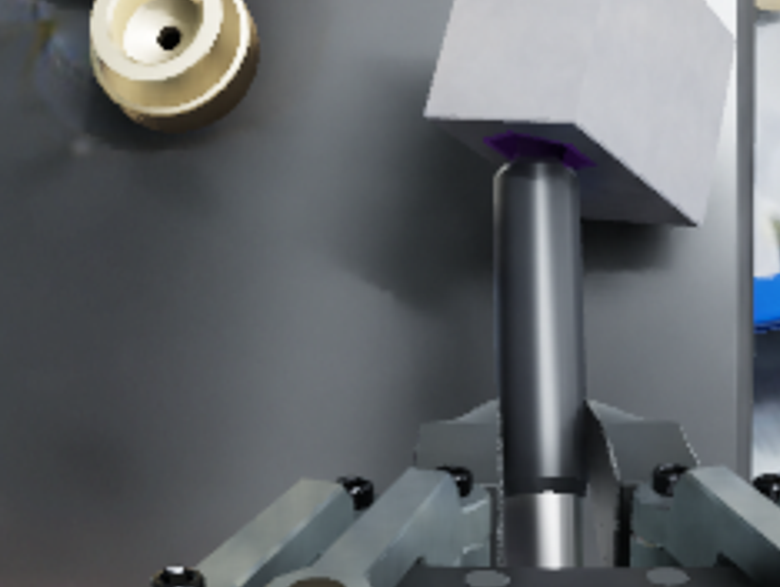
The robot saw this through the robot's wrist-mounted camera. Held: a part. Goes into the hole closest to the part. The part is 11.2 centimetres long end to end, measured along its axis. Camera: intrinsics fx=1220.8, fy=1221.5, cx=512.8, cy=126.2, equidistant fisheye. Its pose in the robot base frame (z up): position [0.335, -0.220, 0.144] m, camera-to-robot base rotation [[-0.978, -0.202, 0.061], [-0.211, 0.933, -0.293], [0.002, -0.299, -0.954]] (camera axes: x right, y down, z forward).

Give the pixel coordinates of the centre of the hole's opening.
[538, 152]
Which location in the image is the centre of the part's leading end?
[535, 168]
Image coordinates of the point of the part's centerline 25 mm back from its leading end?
[538, 287]
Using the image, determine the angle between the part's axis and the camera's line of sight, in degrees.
66
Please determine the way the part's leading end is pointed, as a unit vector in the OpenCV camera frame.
[-0.01, -0.90, 0.44]
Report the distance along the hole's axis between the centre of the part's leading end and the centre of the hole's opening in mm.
2.7 mm
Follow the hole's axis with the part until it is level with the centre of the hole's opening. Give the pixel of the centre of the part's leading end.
[538, 155]
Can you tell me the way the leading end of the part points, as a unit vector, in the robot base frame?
[0.22, -0.96, -0.15]
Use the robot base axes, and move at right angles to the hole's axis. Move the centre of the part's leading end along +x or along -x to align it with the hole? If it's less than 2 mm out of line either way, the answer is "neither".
neither
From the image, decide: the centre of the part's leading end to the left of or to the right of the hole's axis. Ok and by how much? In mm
0.2 mm right
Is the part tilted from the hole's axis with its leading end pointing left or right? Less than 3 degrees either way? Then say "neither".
Left
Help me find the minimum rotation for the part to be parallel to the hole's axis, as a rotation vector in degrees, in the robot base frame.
[-9, 0, -14]
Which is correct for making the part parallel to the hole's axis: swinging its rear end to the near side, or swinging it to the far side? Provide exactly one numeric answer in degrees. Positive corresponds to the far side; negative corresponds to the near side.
9
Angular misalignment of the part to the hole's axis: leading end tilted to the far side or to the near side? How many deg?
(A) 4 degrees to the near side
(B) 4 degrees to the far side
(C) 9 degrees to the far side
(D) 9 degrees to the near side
C
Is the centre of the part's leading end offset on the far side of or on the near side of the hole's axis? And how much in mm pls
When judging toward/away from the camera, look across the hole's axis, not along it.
Can't tell exactly from this view: somewhere between 2.0 mm to the near side and 9.0 mm to the far side. I'd look again from closer, or from another side.
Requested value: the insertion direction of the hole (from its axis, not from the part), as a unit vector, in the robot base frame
[-0.01, -1.00, 0.00]
